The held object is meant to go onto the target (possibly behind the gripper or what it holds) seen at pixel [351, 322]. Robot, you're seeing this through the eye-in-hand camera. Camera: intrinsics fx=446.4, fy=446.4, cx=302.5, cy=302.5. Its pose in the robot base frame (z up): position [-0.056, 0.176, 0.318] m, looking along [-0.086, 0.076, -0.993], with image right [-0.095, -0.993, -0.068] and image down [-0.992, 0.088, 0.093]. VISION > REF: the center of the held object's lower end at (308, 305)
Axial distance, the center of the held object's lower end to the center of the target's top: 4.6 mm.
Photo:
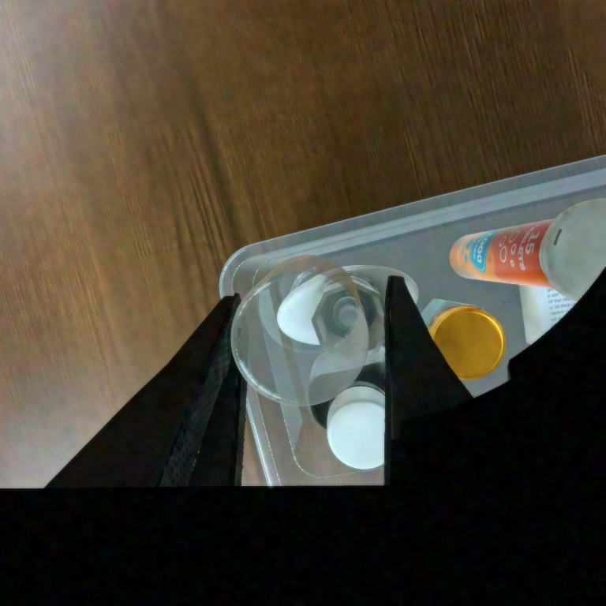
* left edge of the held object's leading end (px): (258, 304)
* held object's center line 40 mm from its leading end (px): (300, 334)
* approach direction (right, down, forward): [0.07, -0.09, 0.99]
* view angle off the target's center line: 8 degrees
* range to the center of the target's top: 14.6 cm
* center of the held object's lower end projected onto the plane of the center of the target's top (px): (309, 303)
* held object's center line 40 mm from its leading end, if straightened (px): (298, 322)
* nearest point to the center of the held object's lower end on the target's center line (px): (351, 324)

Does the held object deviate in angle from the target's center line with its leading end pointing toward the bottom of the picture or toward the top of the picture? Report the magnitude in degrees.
up, 4 degrees

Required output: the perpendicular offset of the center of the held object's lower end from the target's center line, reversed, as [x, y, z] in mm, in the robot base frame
[-7.1, -13.0, 0.0]

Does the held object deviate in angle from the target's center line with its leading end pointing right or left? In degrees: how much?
left, 1 degree

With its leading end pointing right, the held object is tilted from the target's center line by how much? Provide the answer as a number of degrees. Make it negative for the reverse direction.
-1

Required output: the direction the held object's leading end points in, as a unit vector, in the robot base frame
[0.07, 0.00, -1.00]

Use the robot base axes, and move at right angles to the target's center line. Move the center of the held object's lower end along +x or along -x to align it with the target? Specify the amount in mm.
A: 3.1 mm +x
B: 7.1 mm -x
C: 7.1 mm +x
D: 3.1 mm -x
B

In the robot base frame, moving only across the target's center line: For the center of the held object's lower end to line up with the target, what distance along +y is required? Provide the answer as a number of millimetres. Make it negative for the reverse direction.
-13.0

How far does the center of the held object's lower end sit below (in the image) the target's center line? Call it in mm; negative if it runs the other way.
-5.9

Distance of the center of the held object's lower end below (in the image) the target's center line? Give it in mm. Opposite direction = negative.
-5.9
